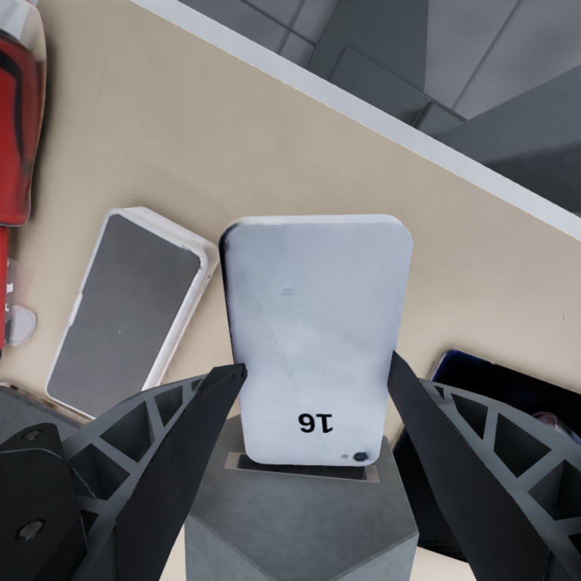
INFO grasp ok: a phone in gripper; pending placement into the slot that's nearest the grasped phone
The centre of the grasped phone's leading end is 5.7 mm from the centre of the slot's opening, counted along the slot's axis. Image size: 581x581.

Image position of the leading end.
(311, 457)

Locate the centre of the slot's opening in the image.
(301, 466)

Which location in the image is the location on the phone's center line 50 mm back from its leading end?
(311, 375)

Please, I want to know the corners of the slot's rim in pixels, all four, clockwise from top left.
(240, 453), (364, 465), (367, 480), (236, 468)

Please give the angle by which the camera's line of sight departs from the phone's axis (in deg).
35°

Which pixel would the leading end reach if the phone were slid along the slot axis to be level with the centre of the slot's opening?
(310, 467)

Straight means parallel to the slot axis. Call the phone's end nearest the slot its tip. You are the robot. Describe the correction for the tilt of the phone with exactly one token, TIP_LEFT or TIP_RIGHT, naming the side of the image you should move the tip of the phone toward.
TIP_LEFT

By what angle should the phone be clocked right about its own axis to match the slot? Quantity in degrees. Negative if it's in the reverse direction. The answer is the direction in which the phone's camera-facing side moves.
-1

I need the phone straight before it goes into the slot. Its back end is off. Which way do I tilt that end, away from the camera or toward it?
Away from the camera.
